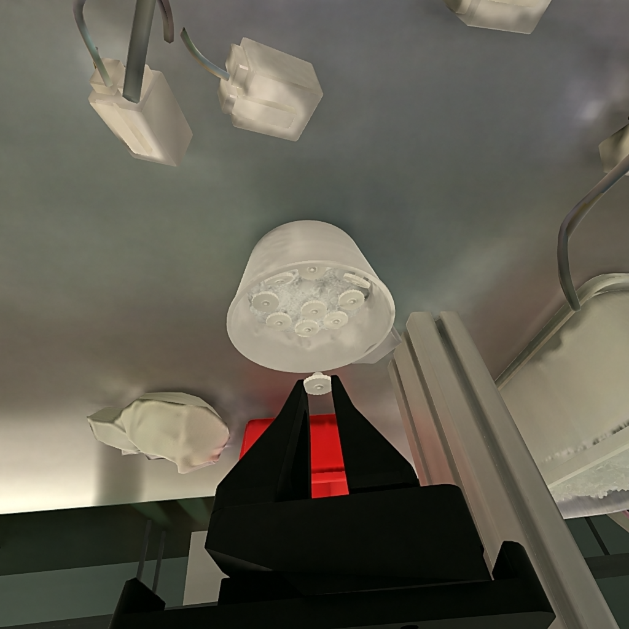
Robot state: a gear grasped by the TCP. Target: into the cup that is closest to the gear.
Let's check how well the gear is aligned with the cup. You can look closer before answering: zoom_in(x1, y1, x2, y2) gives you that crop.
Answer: zoom_in(200, 200, 460, 460)
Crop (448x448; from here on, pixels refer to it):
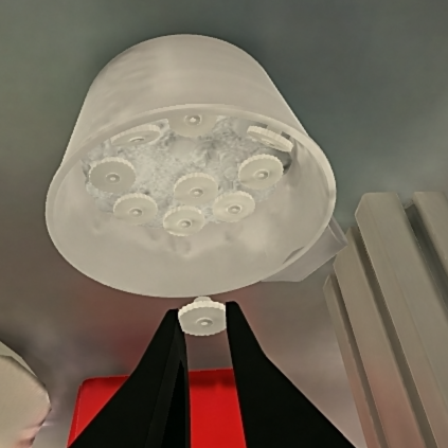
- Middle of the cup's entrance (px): (193, 220)
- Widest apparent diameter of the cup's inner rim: 275 px
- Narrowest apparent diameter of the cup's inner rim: 176 px
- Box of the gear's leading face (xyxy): [193, 296, 211, 305]
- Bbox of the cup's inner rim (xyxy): [55, 116, 327, 294]
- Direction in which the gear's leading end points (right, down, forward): [-0.06, -0.73, 0.68]
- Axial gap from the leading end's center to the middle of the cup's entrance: 28 mm
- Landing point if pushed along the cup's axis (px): (193, 227)
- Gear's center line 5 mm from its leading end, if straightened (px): (204, 315)
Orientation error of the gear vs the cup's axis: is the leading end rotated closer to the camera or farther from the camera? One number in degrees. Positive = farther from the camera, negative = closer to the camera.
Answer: 1
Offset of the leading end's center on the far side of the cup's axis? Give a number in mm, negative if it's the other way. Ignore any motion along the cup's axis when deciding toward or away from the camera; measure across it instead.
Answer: 4
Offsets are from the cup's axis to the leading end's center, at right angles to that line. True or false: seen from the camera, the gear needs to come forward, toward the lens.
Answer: True
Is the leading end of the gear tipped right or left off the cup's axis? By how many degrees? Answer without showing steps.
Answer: 2° right
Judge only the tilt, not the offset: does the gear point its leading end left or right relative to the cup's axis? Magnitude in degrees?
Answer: 2° right
